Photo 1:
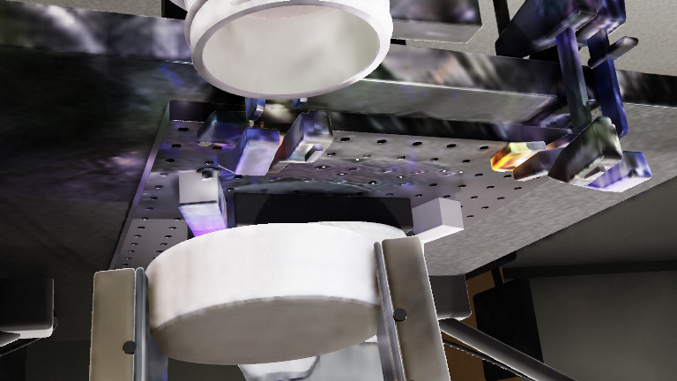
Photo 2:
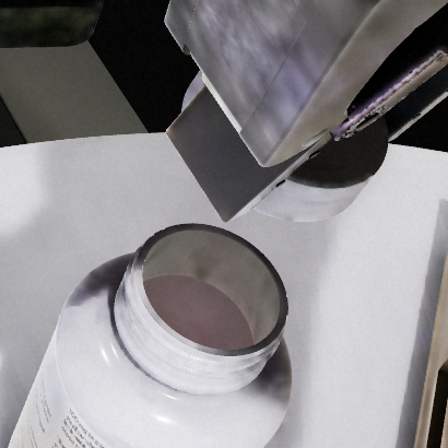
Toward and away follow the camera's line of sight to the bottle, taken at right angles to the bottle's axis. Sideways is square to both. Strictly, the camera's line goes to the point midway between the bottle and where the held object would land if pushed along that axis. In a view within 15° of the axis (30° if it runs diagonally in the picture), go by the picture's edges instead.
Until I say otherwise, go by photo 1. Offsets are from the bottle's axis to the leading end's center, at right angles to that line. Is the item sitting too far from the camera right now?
Yes
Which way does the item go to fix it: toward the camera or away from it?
Toward the camera, 7.6 mm.
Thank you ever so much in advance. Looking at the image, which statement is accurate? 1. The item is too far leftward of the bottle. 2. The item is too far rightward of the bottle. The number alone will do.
1
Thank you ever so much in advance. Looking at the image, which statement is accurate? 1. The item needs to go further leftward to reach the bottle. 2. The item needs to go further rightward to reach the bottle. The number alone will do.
2
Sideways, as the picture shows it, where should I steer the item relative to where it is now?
Further right
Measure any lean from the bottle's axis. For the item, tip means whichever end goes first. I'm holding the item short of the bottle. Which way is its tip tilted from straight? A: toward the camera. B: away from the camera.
B
